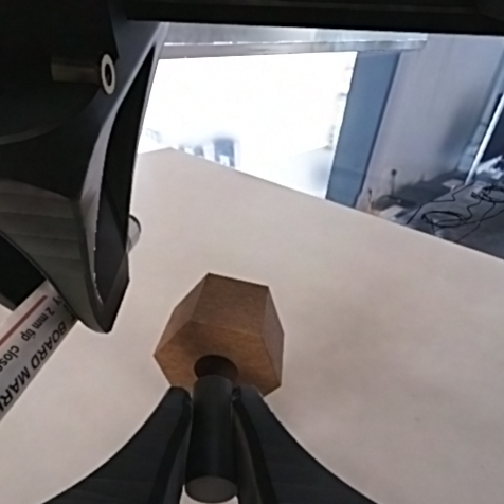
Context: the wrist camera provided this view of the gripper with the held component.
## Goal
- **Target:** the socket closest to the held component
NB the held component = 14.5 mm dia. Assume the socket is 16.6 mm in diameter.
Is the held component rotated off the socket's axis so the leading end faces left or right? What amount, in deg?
Left, 9°
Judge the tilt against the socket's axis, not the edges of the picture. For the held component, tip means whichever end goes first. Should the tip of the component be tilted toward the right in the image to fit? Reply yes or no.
yes
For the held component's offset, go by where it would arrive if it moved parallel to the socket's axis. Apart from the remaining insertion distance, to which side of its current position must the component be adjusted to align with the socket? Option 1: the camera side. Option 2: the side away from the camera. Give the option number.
2
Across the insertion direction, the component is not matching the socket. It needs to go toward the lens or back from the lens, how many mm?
Back from the lens, 5.7 mm.
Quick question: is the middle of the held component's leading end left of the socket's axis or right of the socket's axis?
Right
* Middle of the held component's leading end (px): [213, 390]
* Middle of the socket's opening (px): [216, 371]
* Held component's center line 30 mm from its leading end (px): [211, 472]
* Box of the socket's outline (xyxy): [193, 354, 238, 387]
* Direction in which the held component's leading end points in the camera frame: [0.03, -0.64, 0.77]
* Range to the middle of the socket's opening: 14.4 cm
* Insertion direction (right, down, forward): [0.19, -0.62, 0.76]
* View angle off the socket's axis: 45°
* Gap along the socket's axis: 14.3 mm
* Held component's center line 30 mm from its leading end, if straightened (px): [193, 469]
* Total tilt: 9°
